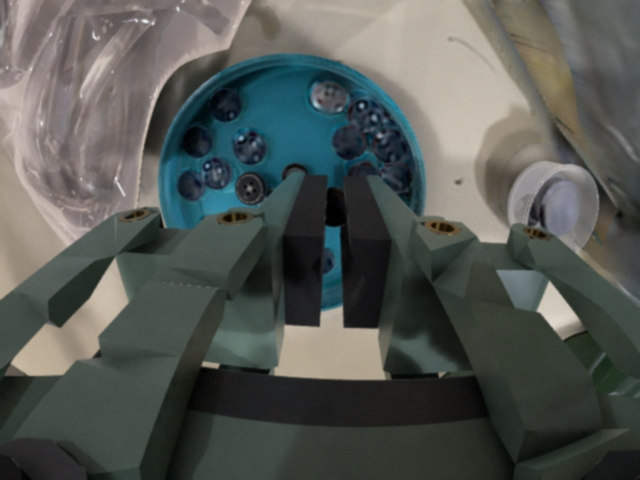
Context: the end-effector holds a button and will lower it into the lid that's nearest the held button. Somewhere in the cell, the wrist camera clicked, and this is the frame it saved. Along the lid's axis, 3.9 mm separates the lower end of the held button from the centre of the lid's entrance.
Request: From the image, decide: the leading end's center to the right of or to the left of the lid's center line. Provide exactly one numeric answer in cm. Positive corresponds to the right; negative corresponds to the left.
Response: 1.73

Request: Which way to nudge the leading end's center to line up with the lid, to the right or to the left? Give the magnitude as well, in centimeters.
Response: 1.73 cm left
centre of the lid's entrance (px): (284,199)
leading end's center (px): (334,206)
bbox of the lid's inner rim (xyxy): [161, 58, 421, 310]
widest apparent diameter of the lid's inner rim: 262 px
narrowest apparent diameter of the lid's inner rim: 250 px
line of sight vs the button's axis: 8 deg
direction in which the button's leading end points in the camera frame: [0.03, -0.24, 0.97]
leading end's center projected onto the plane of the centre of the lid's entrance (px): (333,203)
